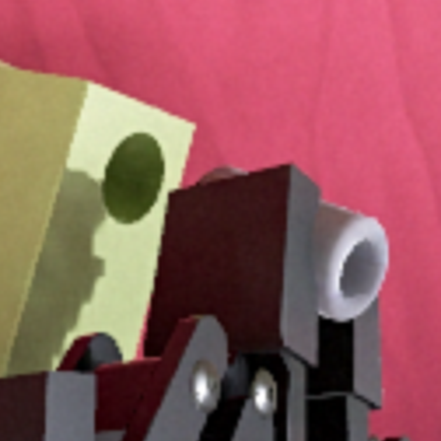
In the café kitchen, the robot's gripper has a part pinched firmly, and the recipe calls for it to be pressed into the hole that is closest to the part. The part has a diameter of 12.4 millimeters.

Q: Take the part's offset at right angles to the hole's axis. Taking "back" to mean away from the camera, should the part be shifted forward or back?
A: back

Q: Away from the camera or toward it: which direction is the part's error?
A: Toward the camera.

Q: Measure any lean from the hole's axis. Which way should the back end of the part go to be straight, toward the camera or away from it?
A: Away from the camera, by 8.1°.

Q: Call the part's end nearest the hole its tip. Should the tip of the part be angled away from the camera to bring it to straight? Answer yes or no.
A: no

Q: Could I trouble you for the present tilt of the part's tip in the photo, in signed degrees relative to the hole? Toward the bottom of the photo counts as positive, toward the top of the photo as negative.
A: -7.2°

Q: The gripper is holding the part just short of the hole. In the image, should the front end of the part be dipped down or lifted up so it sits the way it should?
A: down

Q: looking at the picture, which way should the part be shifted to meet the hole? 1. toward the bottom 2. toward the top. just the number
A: 2

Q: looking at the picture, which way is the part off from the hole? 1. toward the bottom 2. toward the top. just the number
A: 1

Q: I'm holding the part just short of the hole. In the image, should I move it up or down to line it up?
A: up
